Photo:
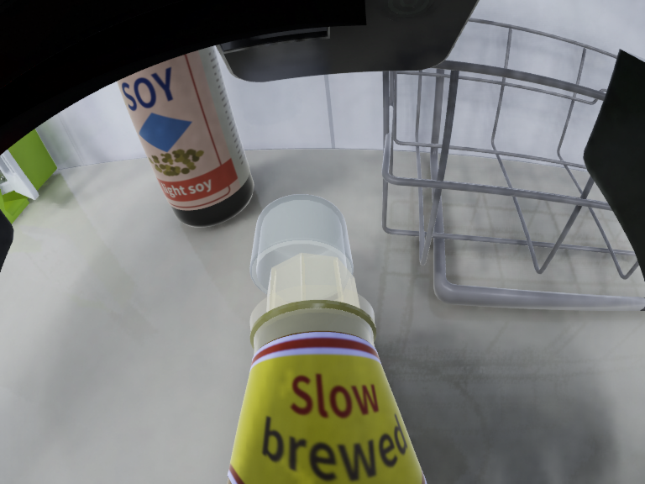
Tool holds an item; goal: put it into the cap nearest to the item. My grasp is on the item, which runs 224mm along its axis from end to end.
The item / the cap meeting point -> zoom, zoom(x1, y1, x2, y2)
zoom(160, 94, 550, 484)
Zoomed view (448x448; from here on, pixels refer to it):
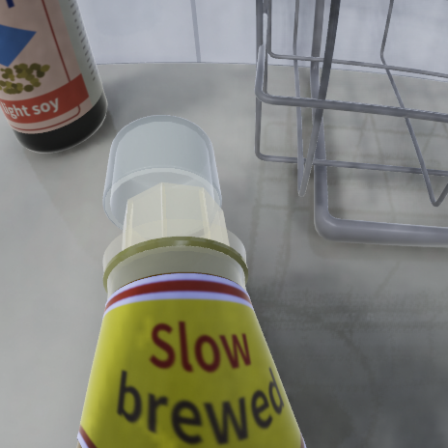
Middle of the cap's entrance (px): (162, 207)
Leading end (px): (172, 218)
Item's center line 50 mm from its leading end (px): (186, 415)
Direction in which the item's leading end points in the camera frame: [-0.07, -0.65, 0.75]
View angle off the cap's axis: 52°
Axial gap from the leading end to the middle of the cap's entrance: 3.6 mm
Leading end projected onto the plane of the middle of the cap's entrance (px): (172, 207)
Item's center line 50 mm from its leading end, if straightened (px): (180, 419)
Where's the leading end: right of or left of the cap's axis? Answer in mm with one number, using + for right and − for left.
2.6
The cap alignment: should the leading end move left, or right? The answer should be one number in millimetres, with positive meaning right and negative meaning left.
-2.6
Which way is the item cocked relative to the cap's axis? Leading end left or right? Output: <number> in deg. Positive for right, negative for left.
-1
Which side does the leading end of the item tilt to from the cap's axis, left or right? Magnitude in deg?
Left, 1°
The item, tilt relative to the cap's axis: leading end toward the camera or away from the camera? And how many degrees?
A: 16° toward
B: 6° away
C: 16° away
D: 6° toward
B
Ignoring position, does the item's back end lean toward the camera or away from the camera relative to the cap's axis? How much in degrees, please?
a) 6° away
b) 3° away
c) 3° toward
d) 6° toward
d
